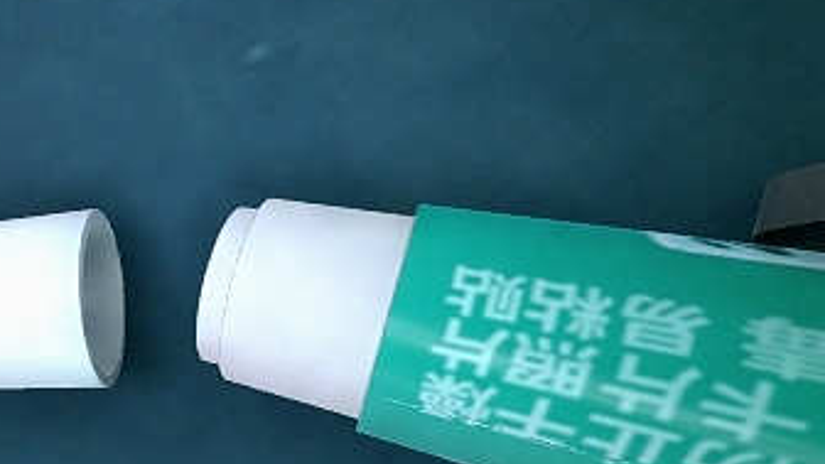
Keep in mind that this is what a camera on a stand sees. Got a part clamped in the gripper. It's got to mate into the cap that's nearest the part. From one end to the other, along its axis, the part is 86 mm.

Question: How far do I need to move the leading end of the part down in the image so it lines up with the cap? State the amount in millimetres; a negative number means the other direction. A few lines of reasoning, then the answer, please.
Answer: Leading end at (224, 285), cap at (105, 297)
Gap along the axis ≈ 16.4 mm
Pushed straight in, it lands at (91, 294)
Its miss has a component of 3.9 px up in the image
Scale that way ≈ 7.38 px/mm
Offset = 3.9 / 7.38 = 0.5 mm
Final answer: 0.5
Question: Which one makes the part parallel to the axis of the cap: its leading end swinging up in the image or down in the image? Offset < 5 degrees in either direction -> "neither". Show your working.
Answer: Leading end at (224, 285)
30 mm back along its center line: (547, 354)
If it were straight, that would be at (537, 262)
The difference has a component of 88.9 px down in the image
At about 10.37 px/mm, that's 88.9 / 10.37 = 8.6 mm
Its rear end leans asin(8.6 / 30) = 17° that way, so its leading end points up in the image
Final answer: down
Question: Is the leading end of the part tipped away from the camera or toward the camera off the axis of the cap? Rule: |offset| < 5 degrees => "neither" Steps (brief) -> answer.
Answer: If it were straight, the part would be seen about 87° from end-on
It's seen about 76° from end-on
Its rear end leans 87 - 76 = 11° toward the camera, so its leading end points away from the camera
Final answer: away
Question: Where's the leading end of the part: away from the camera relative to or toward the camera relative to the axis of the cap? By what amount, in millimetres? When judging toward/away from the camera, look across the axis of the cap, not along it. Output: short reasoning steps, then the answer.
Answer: Leading end at (224, 285), cap at (105, 297)
Gap along the axis ≈ 16.4 mm
Pushed straight in, it lands at (91, 294)
Its miss has a component of 14.1 px toward the camera
Scale that way ≈ 1.91 px/mm
Offset = 14.1 / 1.91 = 7.4 mm
Final answer: toward, 7.4 mm
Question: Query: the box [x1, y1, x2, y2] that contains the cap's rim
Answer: [83, 220, 123, 374]
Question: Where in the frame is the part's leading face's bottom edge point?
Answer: (207, 359)
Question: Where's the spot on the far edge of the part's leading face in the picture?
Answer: (241, 288)
